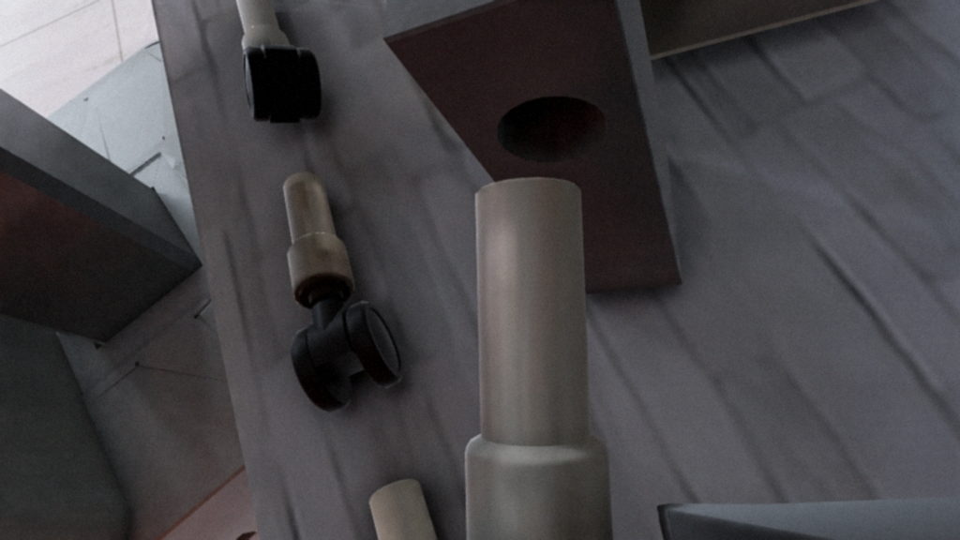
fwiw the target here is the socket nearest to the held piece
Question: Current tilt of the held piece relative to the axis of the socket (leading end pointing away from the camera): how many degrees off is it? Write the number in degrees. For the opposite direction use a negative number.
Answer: -15
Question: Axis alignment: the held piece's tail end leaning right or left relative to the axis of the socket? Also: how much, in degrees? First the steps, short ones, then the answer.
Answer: Leading end at (527, 191)
30 mm back along its center line: (534, 393)
If it were straight, that would be at (529, 393)
The difference has a component of 3.3 px right
At about 7.28 px/mm, that's 3.3 / 7.28 = 0.5 mm
Its tail end leans asin(0.5 / 30) = 1° that way, so its leading end points left
=> 1° right
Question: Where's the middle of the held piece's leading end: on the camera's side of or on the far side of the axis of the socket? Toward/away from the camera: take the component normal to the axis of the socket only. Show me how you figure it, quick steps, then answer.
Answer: Leading end at (527, 191), socket at (551, 132)
Gap along the axis ≈ 18.4 mm
Pushed straight in, it lands at (526, 91)
Its miss has a component of 42.1 px towards the camera
Scale that way ≈ 3.64 px/mm
Offset = 42.1 / 3.64 = 11.6 mm
=> Camera's side
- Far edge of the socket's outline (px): (551, 162)
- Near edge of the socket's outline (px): (551, 95)
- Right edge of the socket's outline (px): (607, 129)
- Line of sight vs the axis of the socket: 55°
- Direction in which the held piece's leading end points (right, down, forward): [-0.02, -0.99, 0.10]
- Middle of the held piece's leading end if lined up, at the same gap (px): (554, 223)
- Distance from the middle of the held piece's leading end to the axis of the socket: 12.3 mm
